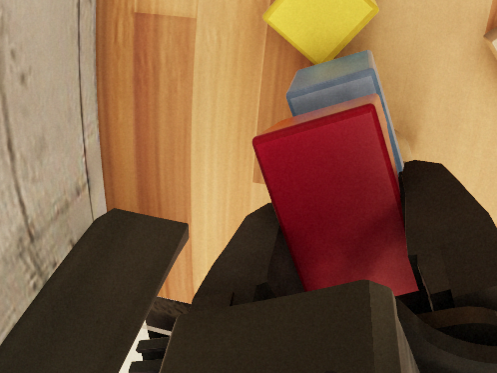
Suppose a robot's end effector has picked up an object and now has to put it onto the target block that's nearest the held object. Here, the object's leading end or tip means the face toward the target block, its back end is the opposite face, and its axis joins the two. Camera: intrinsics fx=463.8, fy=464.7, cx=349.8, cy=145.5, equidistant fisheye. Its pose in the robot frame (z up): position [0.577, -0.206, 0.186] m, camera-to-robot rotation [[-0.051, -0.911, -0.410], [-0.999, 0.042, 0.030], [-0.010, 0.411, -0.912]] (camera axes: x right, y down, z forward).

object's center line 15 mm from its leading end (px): [354, 224]
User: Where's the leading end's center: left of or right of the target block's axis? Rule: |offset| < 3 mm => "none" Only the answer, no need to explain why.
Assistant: none
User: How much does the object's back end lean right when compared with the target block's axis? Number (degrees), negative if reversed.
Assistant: -4.3
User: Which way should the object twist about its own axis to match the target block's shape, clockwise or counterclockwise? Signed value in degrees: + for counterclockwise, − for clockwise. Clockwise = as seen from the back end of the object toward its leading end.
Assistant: -0.5
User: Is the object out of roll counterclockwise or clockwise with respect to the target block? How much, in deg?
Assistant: 0.5° counterclockwise
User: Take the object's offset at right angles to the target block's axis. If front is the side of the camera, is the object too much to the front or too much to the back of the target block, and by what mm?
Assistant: Too much to the back, 5 mm.
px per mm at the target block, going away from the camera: 2.9
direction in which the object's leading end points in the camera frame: [0.09, -0.21, 0.97]
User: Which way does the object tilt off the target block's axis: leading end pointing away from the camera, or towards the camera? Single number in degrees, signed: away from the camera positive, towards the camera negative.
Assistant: 12.3
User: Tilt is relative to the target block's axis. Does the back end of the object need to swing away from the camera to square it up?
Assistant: Yes
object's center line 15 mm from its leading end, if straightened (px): [358, 235]
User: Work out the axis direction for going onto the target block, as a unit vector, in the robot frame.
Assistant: [0.00, 0.00, -1.00]
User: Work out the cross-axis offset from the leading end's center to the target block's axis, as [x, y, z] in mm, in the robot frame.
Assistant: [5.0, 0.0, 0.0]
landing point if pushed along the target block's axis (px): [358, 185]
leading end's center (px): [358, 205]
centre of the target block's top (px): [357, 171]
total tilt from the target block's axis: 13.0°
